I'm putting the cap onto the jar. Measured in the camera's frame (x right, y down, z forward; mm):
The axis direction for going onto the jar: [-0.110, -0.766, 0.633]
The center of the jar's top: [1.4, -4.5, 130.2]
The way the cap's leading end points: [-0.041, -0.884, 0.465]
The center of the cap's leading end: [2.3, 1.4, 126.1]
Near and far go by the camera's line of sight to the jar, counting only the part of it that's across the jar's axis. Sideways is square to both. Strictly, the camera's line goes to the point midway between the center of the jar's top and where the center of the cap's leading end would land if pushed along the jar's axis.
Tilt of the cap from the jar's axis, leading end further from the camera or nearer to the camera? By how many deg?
Nearer, 11 degrees

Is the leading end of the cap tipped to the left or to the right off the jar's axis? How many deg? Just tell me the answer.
Right, 5 degrees

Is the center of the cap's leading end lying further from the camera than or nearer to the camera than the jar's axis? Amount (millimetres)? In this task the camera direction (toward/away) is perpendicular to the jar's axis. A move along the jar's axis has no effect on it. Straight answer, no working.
Further, 0.7 mm

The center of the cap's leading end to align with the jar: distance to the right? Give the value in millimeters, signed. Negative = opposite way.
-0.1
